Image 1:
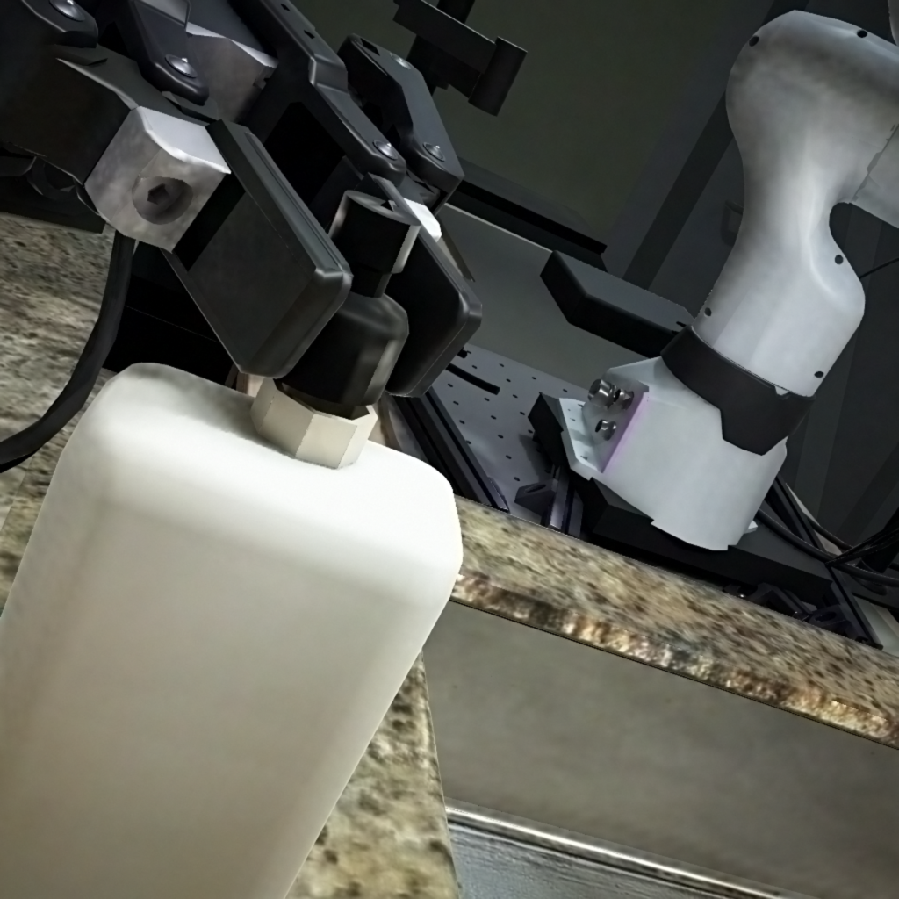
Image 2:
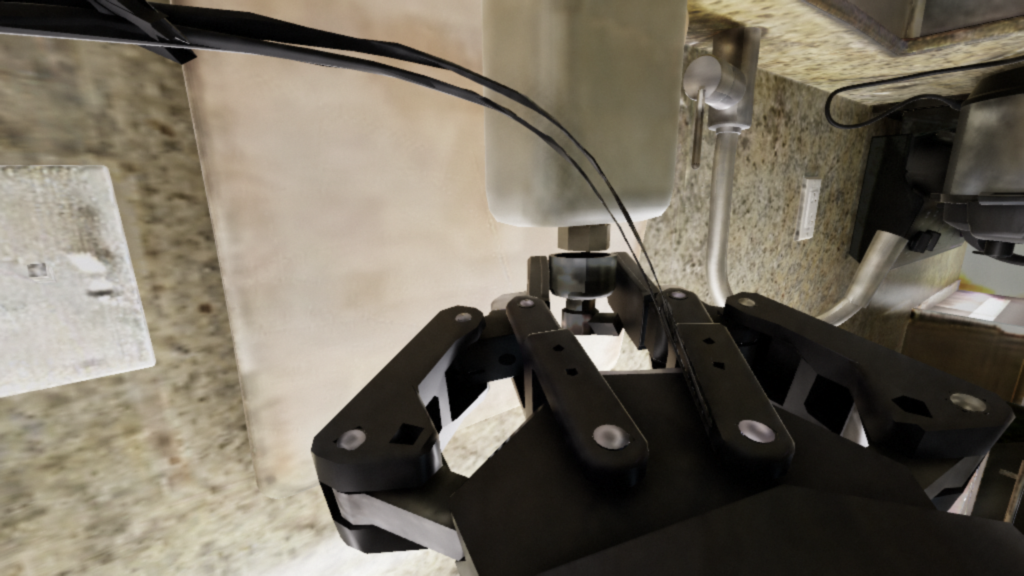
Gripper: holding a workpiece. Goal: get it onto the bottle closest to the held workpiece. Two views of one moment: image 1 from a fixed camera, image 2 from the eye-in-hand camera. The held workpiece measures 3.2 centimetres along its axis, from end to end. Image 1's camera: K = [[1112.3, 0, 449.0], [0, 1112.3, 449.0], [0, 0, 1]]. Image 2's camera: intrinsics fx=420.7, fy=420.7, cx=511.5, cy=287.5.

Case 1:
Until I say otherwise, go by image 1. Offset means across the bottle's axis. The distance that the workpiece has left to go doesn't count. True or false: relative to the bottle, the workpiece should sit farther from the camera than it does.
False

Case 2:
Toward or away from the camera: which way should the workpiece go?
Toward the camera

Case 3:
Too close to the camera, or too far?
Too far.

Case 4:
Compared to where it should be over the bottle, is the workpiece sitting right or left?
left

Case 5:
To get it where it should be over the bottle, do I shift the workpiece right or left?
right
